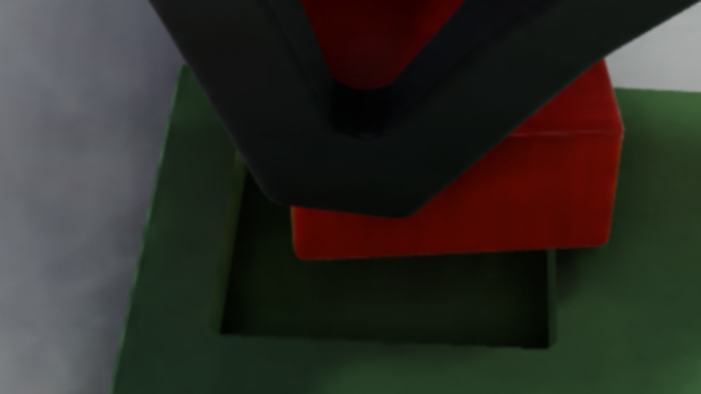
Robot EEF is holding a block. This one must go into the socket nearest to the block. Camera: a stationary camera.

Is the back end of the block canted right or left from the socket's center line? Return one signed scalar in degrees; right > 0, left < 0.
-0.2
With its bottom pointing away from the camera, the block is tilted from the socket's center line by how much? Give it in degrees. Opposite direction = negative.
0.0
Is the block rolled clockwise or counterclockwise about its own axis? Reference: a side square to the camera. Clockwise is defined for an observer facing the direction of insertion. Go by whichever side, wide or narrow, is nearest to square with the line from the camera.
counterclockwise
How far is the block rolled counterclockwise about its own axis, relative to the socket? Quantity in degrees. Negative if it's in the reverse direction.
7.7
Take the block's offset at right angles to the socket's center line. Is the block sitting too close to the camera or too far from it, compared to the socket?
Too far
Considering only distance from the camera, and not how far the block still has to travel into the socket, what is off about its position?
It is too far from the camera
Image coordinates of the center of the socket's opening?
[391, 220]
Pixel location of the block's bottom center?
[438, 151]
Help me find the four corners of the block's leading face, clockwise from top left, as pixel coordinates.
[281, 63], [563, 53], [611, 249], [294, 265]
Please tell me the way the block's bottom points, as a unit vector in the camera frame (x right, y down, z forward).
[-0.06, 0.75, 0.66]
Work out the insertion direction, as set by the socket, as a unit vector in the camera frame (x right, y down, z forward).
[-0.07, 0.75, 0.66]
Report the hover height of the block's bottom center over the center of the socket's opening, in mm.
4.1 mm
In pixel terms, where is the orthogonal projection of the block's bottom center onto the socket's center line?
[392, 191]
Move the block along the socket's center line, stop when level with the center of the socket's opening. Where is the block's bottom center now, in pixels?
[436, 180]
